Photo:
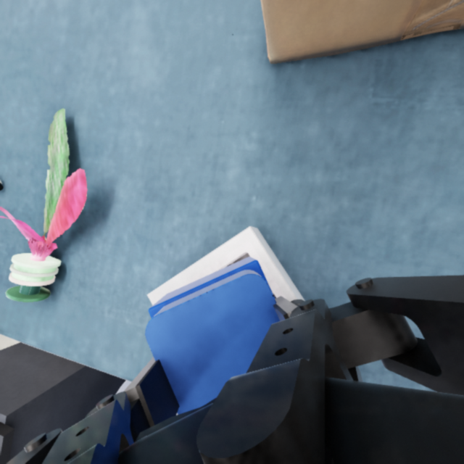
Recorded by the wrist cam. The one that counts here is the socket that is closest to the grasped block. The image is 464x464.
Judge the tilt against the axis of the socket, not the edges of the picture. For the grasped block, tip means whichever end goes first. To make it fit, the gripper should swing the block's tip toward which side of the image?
Right

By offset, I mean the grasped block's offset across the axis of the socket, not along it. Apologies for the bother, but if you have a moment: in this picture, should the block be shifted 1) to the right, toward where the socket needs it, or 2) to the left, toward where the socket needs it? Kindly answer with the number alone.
1

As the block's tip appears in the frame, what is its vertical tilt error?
Tip tilted down

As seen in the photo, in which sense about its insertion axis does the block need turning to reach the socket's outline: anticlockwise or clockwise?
anticlockwise

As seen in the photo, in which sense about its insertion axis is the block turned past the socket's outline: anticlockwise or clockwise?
clockwise

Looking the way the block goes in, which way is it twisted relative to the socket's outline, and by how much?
Clockwise, 9°
